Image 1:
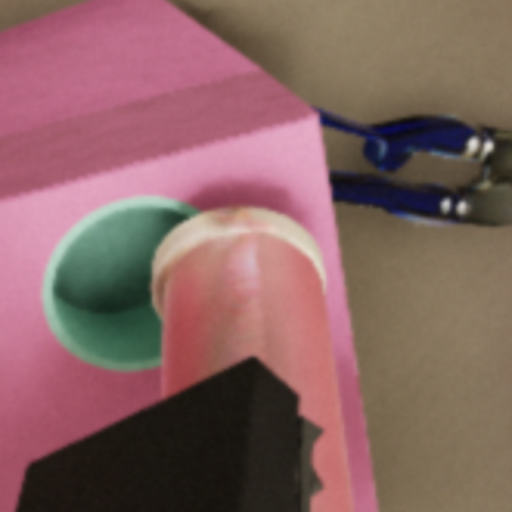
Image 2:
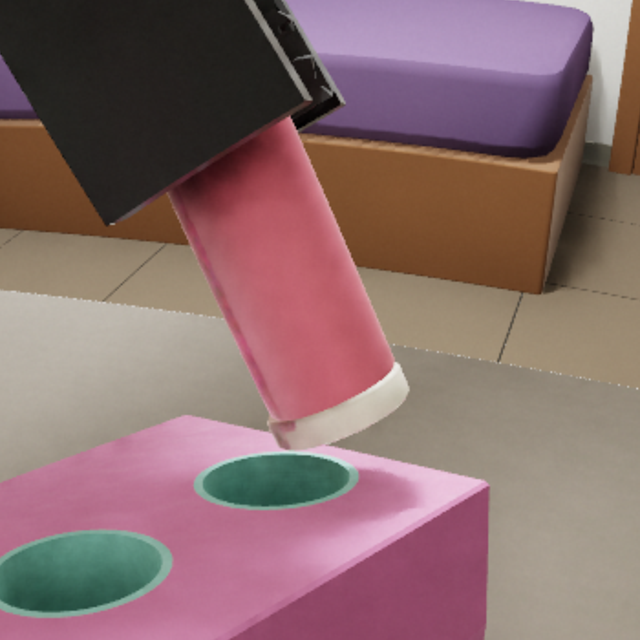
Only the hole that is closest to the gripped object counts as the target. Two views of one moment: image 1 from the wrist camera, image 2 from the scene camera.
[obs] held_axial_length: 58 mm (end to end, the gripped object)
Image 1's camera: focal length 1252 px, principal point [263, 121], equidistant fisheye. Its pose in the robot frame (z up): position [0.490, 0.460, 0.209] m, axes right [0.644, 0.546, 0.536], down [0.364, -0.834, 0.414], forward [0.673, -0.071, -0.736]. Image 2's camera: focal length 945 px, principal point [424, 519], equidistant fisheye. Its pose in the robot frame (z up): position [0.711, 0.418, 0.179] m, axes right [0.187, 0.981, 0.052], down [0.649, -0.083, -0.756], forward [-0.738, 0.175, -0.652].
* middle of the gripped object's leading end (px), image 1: [237, 270]
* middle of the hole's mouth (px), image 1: [139, 286]
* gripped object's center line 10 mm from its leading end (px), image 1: [240, 323]
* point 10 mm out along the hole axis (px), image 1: [157, 318]
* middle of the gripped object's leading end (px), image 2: [343, 418]
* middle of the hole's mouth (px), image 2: [275, 478]
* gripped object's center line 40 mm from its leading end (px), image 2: [229, 164]
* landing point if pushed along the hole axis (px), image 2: [346, 485]
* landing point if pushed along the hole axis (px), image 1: [214, 239]
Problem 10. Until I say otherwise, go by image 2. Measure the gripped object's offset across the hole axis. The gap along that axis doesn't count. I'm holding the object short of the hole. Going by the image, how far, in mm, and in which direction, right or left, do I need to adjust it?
10.6 mm, left
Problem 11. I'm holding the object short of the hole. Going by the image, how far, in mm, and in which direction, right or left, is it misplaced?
10.6 mm, right
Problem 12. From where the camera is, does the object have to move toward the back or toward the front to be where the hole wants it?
back
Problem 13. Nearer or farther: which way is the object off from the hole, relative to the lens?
Nearer
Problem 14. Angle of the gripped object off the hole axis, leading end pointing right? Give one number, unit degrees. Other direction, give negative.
21.4
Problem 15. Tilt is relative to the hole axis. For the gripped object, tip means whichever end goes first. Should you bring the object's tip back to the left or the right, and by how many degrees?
The left, 21.4°
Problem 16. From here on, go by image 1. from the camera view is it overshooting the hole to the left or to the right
to the right
